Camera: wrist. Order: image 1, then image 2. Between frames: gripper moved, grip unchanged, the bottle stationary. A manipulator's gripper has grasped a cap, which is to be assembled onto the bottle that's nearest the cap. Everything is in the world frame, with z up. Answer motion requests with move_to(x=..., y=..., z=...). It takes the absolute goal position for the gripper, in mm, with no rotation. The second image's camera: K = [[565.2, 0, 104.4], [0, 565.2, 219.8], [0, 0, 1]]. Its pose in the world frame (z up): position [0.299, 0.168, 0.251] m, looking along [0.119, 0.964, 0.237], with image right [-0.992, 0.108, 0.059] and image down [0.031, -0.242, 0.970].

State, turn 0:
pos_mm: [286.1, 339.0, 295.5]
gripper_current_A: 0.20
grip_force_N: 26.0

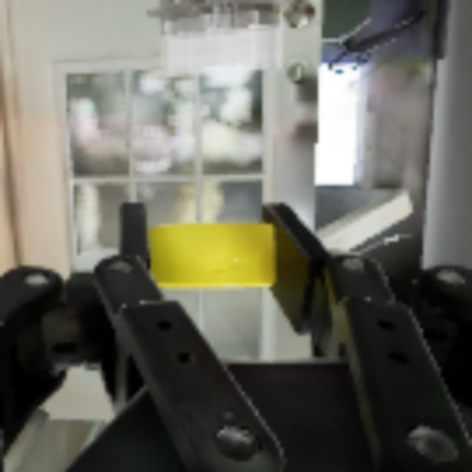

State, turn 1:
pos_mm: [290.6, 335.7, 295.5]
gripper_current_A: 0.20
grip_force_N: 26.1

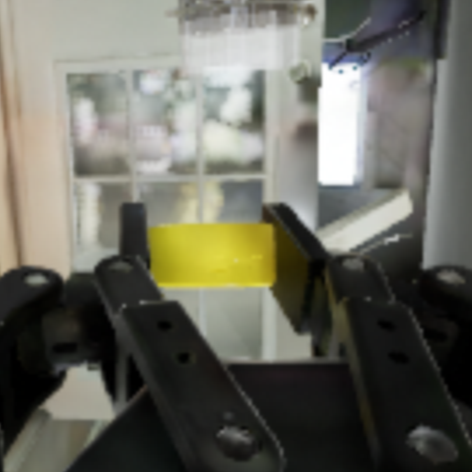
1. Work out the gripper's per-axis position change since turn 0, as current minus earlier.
[4.5, -3.3, 0.0]
